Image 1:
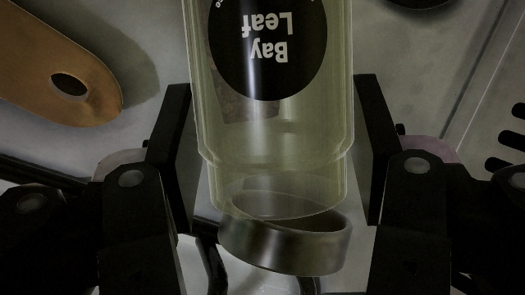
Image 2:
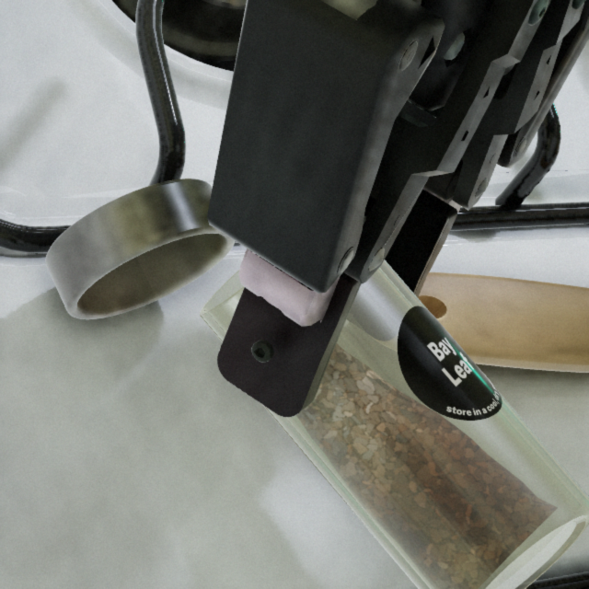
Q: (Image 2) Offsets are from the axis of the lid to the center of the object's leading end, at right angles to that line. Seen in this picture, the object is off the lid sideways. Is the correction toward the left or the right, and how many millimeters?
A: Toward the left, 24.2 mm

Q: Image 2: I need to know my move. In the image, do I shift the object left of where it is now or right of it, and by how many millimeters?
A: Left of it, 24.2 mm

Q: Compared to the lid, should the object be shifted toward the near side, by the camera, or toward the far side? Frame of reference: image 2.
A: Toward the far side, 11.1 mm.

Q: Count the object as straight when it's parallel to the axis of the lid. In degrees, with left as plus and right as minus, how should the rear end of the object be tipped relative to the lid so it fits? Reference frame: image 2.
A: +14.4°

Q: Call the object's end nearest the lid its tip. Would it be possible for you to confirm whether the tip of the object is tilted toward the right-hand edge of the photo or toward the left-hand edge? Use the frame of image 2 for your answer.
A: It is tilted toward the left-hand edge.

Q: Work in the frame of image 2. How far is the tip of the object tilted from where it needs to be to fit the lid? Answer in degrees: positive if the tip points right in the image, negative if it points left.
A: -14.4°

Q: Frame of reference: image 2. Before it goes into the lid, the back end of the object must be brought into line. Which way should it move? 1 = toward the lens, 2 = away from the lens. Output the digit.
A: 1

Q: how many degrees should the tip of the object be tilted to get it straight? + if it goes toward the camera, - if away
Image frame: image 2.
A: -8.2°

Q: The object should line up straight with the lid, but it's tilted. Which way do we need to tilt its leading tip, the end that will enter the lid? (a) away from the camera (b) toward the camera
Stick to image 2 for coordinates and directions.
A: a
